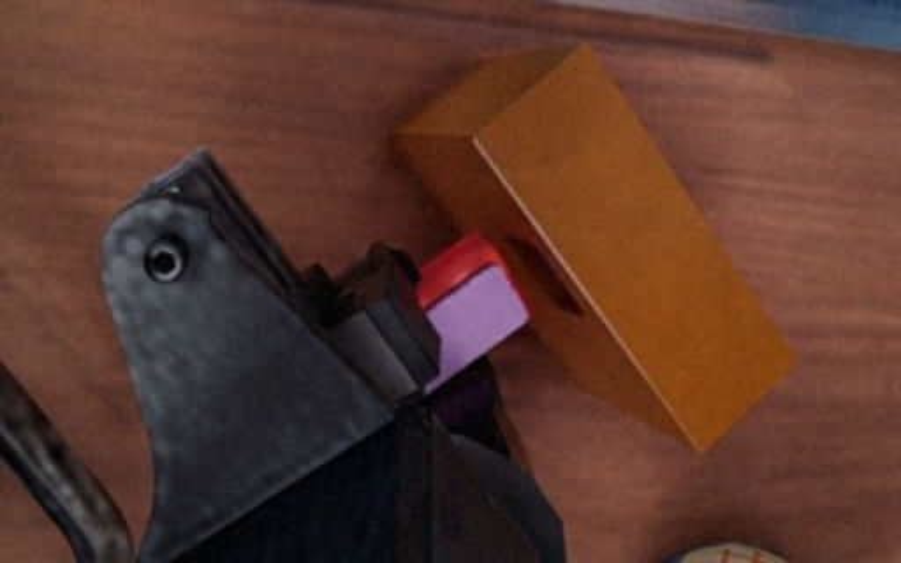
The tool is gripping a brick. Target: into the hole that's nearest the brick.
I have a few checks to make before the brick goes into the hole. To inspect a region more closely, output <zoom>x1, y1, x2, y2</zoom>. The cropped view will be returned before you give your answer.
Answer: <zoom>420, 190, 650, 420</zoom>
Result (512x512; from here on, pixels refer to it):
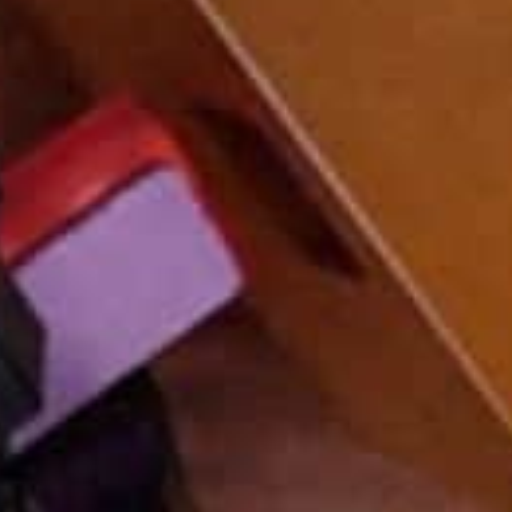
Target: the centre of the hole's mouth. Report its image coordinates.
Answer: [279, 191]
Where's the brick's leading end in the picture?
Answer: [193, 187]
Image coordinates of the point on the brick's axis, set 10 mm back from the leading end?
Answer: [89, 261]
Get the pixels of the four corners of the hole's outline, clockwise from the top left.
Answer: [184, 98], [250, 115], [377, 288], [305, 260]
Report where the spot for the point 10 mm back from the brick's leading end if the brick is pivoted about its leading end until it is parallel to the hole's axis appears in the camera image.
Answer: [97, 270]
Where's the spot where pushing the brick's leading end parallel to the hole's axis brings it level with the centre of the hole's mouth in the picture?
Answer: [227, 157]
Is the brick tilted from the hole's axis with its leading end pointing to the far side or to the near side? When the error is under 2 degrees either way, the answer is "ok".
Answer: near side
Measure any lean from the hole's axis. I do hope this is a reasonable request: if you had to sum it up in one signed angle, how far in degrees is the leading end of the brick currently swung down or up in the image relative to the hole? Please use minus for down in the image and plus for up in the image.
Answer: -5°
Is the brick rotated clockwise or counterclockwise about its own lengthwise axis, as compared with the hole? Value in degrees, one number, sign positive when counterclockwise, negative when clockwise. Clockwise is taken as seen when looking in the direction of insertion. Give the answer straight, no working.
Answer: -14
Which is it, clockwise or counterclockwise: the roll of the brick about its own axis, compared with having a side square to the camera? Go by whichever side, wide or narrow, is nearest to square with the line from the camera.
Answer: clockwise
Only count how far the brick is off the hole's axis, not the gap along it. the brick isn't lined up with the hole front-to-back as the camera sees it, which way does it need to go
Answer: forward, toward the camera
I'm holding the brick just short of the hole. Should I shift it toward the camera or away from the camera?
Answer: I should shift it toward the camera.
